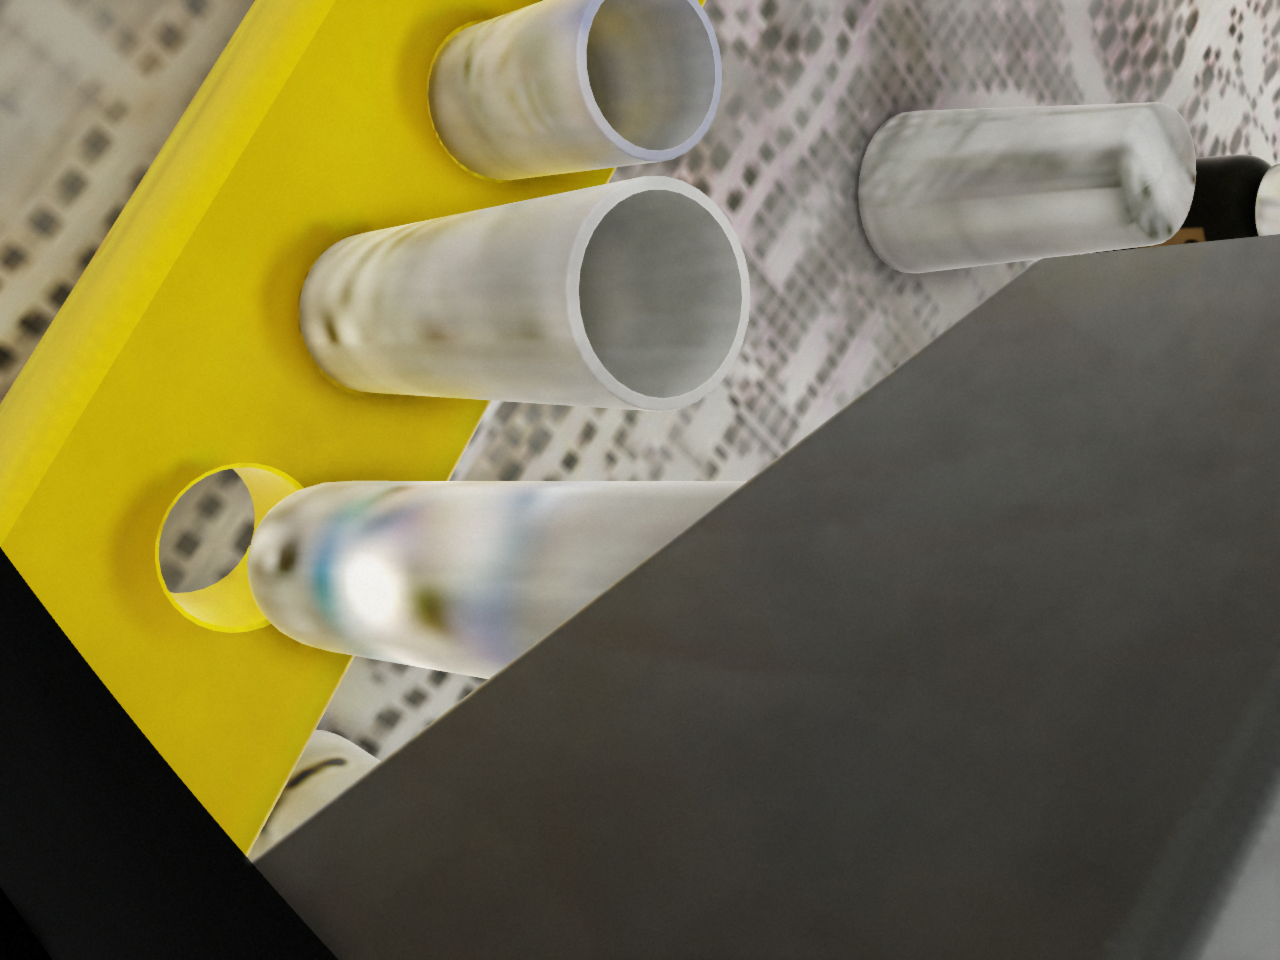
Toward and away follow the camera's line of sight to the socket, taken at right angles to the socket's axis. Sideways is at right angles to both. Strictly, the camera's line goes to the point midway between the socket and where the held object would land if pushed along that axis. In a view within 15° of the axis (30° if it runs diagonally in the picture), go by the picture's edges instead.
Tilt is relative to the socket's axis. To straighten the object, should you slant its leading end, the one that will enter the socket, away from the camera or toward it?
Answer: away
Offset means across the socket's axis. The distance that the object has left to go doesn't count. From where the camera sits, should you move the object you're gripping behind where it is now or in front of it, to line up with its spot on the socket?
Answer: In front
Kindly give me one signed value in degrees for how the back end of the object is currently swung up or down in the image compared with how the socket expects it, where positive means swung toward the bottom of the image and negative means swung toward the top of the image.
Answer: -10°
